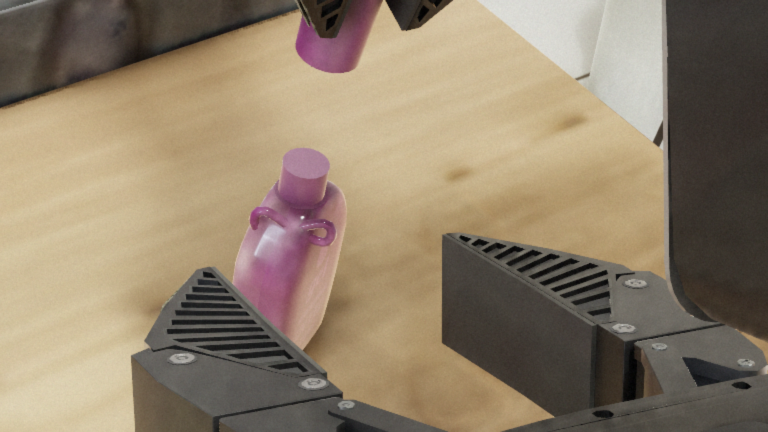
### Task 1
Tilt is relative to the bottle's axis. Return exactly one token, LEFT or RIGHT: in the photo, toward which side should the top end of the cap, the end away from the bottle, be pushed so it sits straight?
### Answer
LEFT
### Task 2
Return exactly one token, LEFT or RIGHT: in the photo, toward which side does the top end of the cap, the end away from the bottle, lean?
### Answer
RIGHT
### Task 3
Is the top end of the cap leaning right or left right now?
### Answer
Right
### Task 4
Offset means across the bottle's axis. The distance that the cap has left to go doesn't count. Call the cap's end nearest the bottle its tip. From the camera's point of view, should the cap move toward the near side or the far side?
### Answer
Toward the near side.
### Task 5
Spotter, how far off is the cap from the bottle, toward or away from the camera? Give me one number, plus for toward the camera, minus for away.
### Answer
-1.6 mm
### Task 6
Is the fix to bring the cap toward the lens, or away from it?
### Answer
Toward the lens, 1.6 mm.
